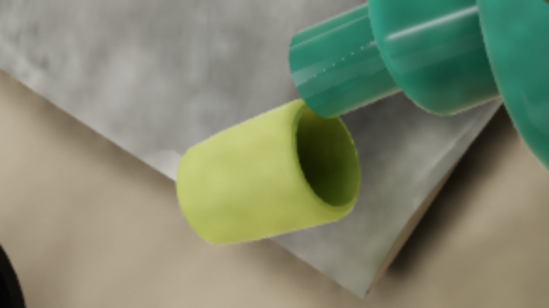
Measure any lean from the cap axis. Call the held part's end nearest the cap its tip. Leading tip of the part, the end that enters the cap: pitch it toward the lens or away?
Away
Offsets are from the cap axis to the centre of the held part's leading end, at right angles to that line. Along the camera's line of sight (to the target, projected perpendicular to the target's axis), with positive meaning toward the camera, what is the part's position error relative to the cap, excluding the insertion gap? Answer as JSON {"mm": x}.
{"mm": 1}
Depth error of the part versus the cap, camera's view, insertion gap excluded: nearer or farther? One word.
nearer
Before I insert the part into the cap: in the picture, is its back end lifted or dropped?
Lifted
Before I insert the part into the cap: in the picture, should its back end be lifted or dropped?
Dropped
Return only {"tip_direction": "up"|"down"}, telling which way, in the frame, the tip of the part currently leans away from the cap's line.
{"tip_direction": "down"}
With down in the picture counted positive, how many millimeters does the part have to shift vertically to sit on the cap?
8 mm
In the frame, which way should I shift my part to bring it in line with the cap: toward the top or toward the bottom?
bottom
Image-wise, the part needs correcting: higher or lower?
Lower
